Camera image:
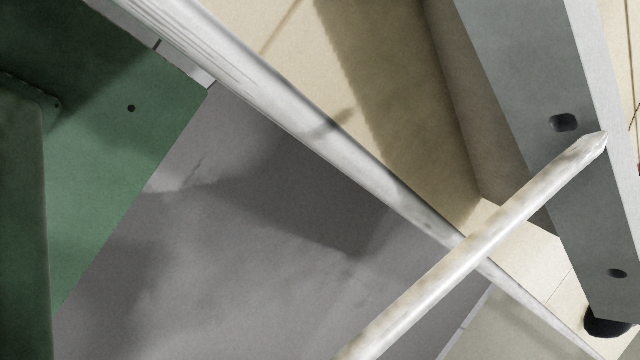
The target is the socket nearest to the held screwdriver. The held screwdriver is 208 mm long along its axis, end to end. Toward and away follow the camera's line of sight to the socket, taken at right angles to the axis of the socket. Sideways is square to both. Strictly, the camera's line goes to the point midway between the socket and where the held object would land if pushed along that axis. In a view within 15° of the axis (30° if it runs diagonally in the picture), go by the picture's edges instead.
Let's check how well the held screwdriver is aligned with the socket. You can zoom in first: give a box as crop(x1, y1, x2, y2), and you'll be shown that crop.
crop(510, 90, 640, 220)
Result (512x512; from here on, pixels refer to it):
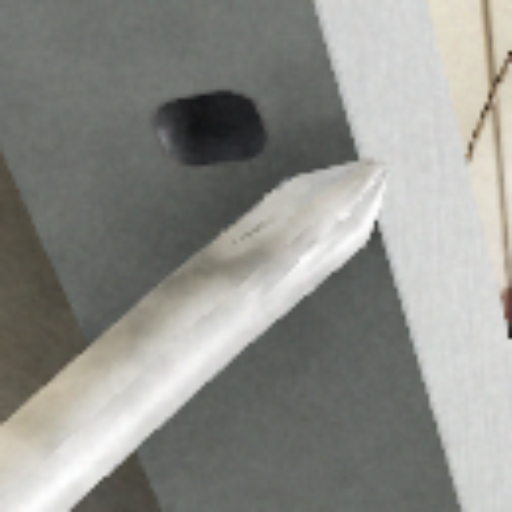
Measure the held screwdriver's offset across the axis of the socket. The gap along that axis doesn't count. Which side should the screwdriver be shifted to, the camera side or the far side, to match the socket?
The far side, 2.0 mm.
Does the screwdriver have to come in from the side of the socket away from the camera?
No
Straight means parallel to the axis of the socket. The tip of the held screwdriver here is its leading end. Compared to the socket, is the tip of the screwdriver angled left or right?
Right.
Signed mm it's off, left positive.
-9.0 mm
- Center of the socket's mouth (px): (210, 130)
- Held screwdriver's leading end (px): (377, 165)
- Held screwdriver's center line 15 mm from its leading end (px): (216, 310)
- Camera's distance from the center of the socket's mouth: 11.9 cm
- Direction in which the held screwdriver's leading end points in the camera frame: [0.78, -0.59, 0.21]
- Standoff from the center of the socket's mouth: 0.0046 m
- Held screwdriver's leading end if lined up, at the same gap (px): (199, 178)
